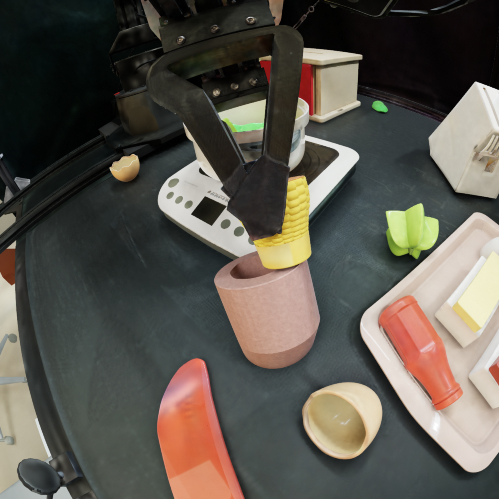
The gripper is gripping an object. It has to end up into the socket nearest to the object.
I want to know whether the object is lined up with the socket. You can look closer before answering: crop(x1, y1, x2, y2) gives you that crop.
crop(190, 180, 370, 360)
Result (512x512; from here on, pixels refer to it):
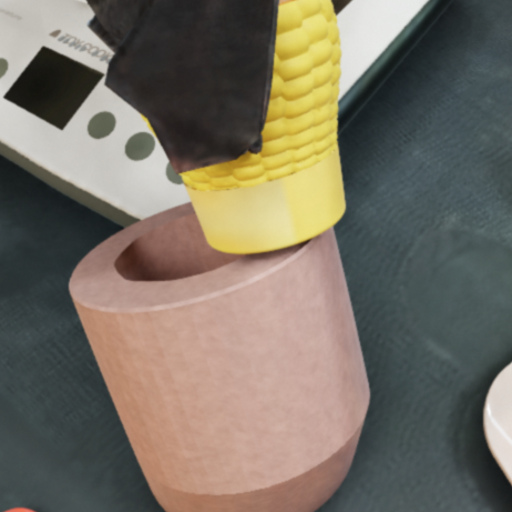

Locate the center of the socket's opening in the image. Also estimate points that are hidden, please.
(196, 240)

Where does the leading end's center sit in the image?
(276, 223)

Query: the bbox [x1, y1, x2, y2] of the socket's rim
[114, 205, 277, 281]

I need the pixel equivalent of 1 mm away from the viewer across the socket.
1.8

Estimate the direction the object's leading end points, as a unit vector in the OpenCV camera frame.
[0.28, 0.92, 0.27]

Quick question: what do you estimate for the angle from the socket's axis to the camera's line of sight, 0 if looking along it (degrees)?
70°

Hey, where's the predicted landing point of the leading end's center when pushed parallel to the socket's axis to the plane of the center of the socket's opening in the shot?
(278, 229)

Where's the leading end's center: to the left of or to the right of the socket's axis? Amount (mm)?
Right, 15.3 mm

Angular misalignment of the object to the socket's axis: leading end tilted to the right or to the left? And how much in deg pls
Left, 1°

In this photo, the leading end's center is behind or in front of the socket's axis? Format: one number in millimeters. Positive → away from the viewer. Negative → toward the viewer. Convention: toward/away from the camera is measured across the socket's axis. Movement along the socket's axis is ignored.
-7.0

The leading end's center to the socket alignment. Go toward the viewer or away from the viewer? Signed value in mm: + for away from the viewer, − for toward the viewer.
7.0

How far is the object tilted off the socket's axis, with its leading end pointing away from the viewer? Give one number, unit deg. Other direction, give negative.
-1

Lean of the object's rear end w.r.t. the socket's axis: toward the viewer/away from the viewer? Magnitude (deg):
Away, 1°
